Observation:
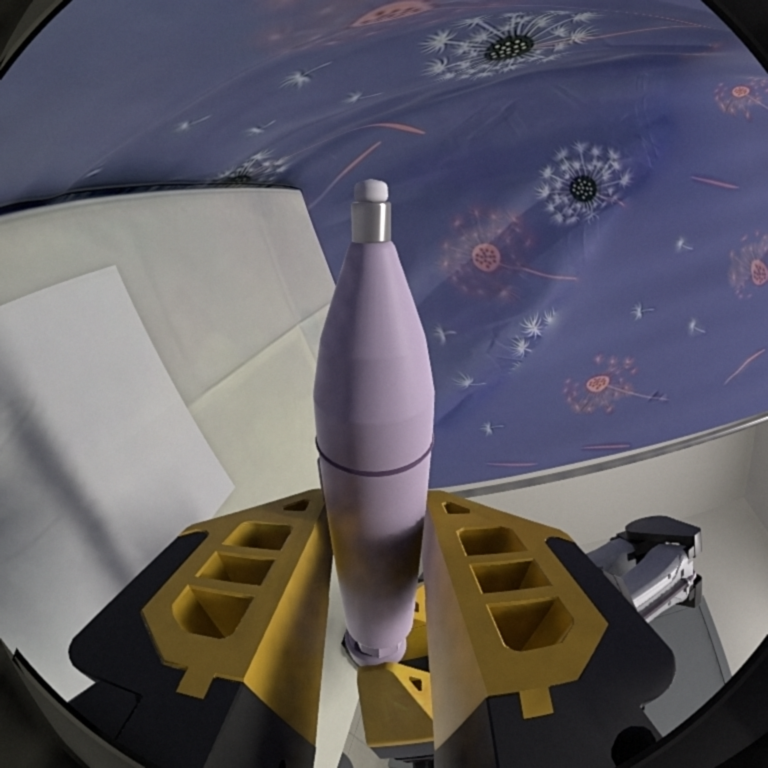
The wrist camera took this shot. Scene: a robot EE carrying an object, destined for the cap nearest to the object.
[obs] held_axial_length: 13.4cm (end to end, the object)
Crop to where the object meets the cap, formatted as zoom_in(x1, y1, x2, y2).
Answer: zoom_in(320, 510, 490, 680)
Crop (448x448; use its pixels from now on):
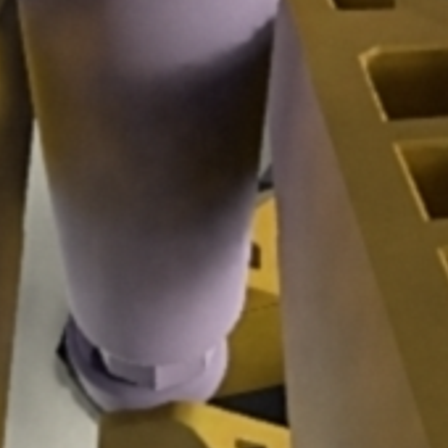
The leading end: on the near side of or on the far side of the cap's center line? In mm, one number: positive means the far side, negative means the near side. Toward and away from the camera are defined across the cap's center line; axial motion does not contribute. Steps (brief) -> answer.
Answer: Leading end at x=157, y=334, cap at x=142, y=326
Gap along the axis ≈ 1.8 mm
Pushed straight in, it lands at x=159, y=340
Its miss has a component of 17.7 px to the near side
Scale that way ≈ 6.28 px/mm
Offset = 17.7 / 6.28 = 2.8 mm
So: -2.8
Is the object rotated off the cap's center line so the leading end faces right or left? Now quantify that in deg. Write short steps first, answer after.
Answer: Leading end at x=157, y=334
50 mm back along its center line: x=151, y=130
If it were straight, that would be at x=99, y=121
The difference has a component of 48.2 px right
At about 10.34 px/mm, that's 48.2 / 10.34 = 4.7 mm
Its back end leans asin(4.7 / 50) = 5° that way, so its leading end points left
So: 5 deg left
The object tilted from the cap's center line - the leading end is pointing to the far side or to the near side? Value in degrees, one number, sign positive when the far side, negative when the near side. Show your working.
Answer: Leading end at x=157, y=334
50 mm back along its center line: x=151, y=130
If it were straight, that would be at x=99, y=121
The difference has a component of 19.6 px to the near side
At about 7.99 px/mm, that's 19.6 / 7.99 = 2.5 mm
Its back end leans asin(2.5 / 50) = 3° that way, so its leading end points to the far side
So: 3
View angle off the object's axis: 24 deg
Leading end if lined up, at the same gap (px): x=140, y=320
